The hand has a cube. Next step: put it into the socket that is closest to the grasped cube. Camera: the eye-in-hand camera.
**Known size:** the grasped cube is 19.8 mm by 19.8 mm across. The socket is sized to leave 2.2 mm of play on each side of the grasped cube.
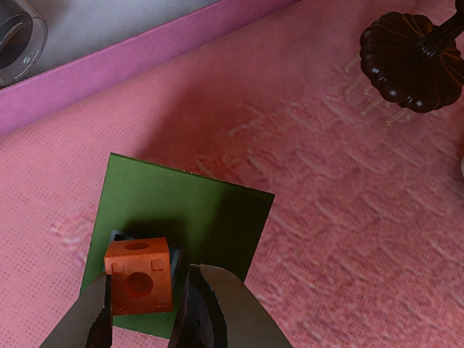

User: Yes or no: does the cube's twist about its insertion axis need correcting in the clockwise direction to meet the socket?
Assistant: Yes
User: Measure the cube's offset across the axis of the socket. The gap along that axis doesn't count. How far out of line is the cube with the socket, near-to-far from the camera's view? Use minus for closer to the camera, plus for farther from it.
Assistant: -3.1 mm
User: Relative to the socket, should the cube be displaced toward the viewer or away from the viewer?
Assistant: Away from the viewer
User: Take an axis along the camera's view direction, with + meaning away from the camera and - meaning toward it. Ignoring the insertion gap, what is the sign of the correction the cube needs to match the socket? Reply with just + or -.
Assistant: +
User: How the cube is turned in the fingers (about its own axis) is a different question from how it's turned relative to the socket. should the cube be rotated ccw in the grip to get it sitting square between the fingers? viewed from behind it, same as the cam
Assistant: no
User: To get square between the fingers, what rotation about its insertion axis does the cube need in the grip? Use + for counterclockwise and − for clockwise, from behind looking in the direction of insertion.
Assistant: -8°
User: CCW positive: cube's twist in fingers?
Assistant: +8°
